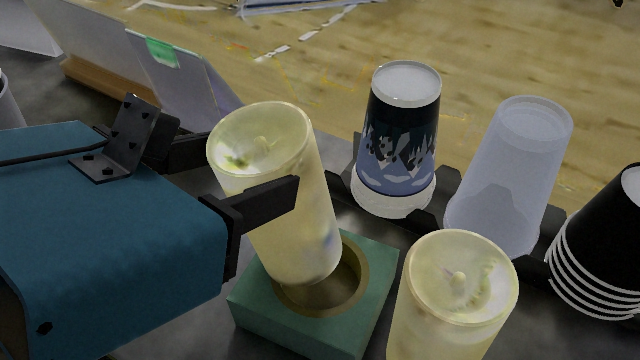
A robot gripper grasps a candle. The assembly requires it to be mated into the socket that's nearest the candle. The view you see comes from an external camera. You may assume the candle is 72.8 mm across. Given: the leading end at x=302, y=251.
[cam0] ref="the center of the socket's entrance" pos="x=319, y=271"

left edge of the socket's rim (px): x=278, y=274
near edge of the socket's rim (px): x=323, y=309
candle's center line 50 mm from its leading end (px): x=290, y=219
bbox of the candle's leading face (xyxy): [263, 218, 342, 288]
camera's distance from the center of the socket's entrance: 41.9 cm
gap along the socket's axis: 8 mm
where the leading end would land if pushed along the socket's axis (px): x=302, y=256
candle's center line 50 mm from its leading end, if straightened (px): x=299, y=217
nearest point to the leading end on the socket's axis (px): x=319, y=266

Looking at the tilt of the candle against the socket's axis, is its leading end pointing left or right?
right

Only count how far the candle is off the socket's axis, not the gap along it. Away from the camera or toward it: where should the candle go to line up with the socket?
Toward it

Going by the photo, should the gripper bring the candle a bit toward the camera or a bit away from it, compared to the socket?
A bit toward the camera, 17 mm.
